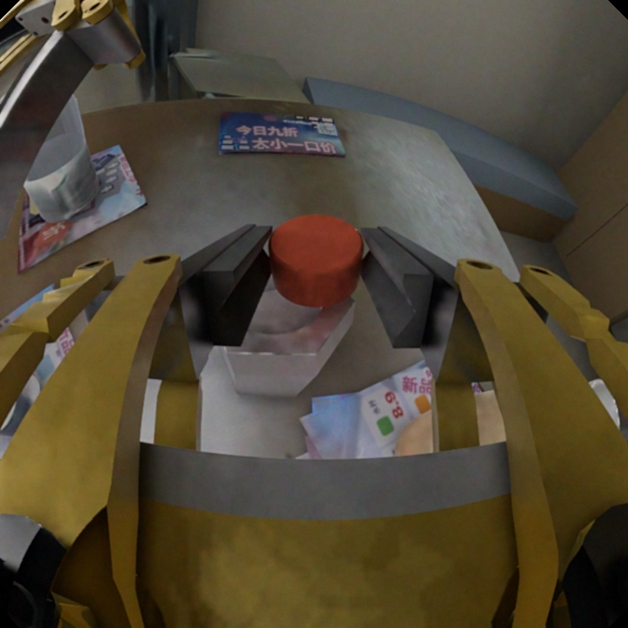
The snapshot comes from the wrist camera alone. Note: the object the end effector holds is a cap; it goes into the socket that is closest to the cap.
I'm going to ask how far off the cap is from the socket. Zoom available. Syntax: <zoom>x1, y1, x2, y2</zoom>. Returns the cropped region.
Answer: <zoom>180, 170, 430, 420</zoom>
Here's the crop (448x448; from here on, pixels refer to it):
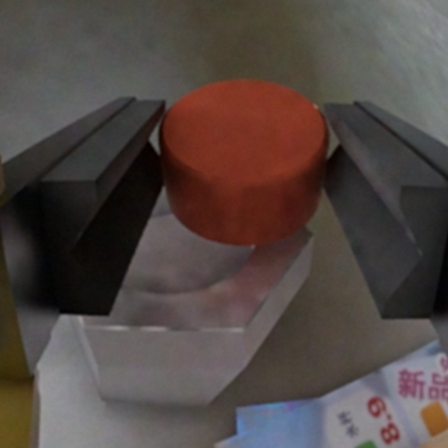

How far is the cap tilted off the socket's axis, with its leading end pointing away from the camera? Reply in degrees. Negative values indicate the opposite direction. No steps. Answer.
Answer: 7

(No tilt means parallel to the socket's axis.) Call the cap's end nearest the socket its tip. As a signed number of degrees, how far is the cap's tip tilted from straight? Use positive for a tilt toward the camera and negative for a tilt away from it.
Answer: -7°

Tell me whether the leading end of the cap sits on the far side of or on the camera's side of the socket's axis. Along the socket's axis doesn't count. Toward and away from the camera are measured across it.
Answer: Far side

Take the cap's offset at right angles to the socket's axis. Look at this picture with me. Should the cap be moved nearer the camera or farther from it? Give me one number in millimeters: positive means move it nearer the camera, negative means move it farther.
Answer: +3 mm

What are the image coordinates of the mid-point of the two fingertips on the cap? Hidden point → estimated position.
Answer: (244, 138)

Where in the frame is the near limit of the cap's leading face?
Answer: (251, 245)

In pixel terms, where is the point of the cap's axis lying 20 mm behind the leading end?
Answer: (243, 123)

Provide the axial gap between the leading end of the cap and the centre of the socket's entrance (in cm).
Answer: 1.2 cm

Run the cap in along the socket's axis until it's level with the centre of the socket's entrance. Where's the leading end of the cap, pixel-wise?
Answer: (243, 220)

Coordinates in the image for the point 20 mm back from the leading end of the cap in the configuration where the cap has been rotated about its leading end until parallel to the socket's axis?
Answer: (243, 117)

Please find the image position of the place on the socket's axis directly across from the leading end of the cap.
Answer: (170, 197)
